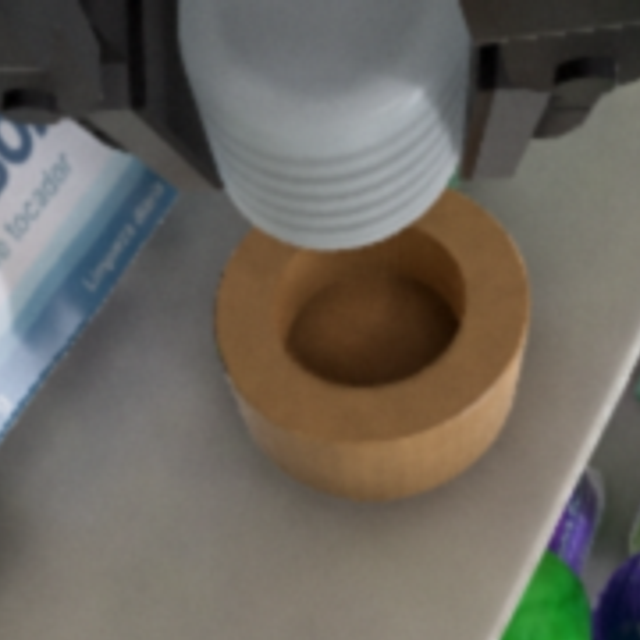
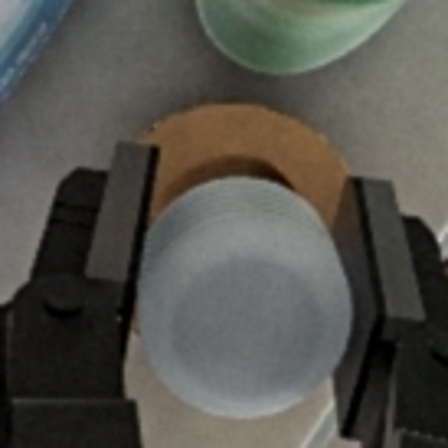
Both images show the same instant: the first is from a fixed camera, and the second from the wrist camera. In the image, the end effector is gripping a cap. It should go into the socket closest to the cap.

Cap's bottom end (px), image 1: (338, 131)
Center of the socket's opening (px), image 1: (367, 301)
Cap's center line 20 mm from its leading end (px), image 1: (319, 9)
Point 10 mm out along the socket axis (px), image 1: (364, 261)
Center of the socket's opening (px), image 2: (233, 237)
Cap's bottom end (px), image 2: (238, 270)
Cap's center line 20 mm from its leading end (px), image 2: (244, 319)
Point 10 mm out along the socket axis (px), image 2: (236, 243)
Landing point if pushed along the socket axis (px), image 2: (224, 243)
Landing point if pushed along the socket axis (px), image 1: (358, 309)
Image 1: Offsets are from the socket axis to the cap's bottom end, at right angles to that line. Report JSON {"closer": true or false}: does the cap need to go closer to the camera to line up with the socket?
{"closer": false}
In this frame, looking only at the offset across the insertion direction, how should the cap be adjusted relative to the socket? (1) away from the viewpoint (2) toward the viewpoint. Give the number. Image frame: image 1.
1
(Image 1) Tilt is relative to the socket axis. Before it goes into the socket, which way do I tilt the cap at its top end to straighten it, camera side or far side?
Far side
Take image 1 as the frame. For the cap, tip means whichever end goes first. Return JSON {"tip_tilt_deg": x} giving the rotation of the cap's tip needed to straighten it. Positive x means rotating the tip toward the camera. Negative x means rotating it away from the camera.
{"tip_tilt_deg": 11.6}
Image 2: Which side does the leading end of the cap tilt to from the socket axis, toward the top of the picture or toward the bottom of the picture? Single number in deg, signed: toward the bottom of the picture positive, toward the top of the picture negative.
-11.6
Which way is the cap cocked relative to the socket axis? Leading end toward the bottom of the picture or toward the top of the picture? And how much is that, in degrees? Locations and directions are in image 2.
Up, 11.6°
